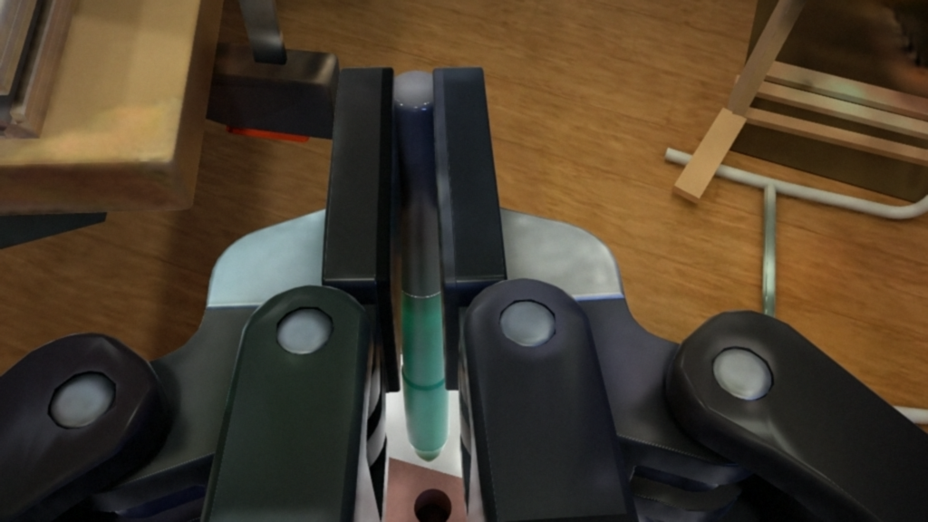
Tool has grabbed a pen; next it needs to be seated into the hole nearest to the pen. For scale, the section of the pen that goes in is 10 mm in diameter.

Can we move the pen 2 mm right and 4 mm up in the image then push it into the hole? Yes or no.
No. That move goes the wrong way. Tilt the pen's upper end 7° down in the image, pivoting on its bottom. Move the pen 2 mm right and 4 mm down in the image. Then guide it straight in.
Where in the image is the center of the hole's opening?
[432, 507]
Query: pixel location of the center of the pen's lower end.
[428, 456]
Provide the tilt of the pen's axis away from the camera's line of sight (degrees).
24
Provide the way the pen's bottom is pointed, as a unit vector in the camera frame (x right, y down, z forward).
[-0.02, 0.62, 0.78]
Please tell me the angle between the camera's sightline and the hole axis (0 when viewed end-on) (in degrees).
14
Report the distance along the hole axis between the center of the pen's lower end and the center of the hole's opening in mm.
Unclear when looking along the axis: probably 18 to 42 mm. A look from the side would settle it.
